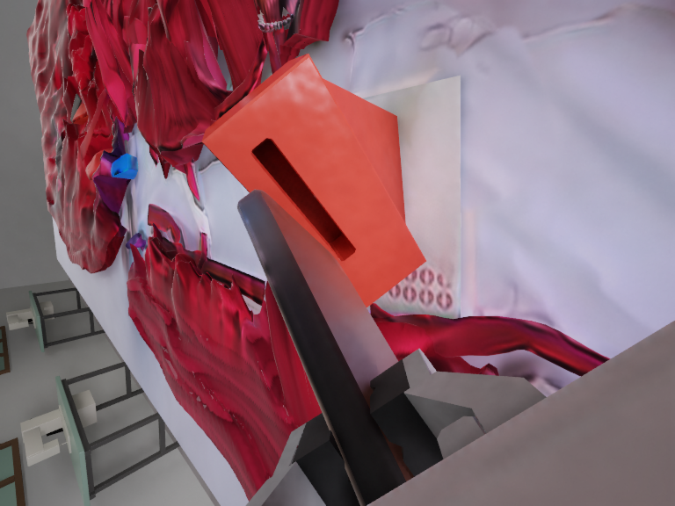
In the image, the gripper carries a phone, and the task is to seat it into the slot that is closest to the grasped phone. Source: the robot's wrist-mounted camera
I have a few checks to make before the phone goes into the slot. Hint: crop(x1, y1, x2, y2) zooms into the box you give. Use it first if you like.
crop(140, 40, 480, 380)
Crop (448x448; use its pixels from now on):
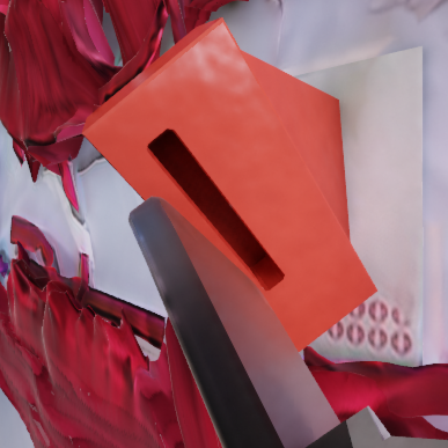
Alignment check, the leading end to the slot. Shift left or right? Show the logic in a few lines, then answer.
Leading end at (204, 253), slot at (225, 222)
Gap along the axis ≈ 18.3 mm
Pushed straight in, it lands at (194, 234)
Its miss has a component of 32.3 px left
Scale that way ≈ 2.5 px/mm
Offset = 32.3 / 2.5 = 12.9 mm
Final answer: Right
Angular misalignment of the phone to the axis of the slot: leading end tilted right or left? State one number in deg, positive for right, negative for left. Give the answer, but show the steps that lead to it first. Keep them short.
Leading end at (204, 253)
50 mm back along its center line: (271, 373)
If it were straight, that would be at (246, 336)
The difference has a component of 30.4 px right
At about 3.63 px/mm, that's 30.4 / 3.63 = 8.4 mm
Its tail end leans asin(8.4 / 50) = 10° that way, so its leading end points left
Final answer: -10
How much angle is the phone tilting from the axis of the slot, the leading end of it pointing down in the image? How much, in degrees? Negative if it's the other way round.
-22
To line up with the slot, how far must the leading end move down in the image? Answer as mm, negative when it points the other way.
-3.3
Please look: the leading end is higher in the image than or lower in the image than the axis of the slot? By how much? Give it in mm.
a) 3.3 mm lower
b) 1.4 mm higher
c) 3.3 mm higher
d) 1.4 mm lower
a
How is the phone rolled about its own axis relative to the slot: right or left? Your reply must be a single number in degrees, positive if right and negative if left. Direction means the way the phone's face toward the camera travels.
-1
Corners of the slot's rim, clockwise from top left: (143, 147), (170, 125), (286, 276), (266, 292)
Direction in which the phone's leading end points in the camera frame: [-0.46, -0.73, 0.51]
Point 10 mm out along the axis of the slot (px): (232, 231)
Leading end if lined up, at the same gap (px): (238, 239)
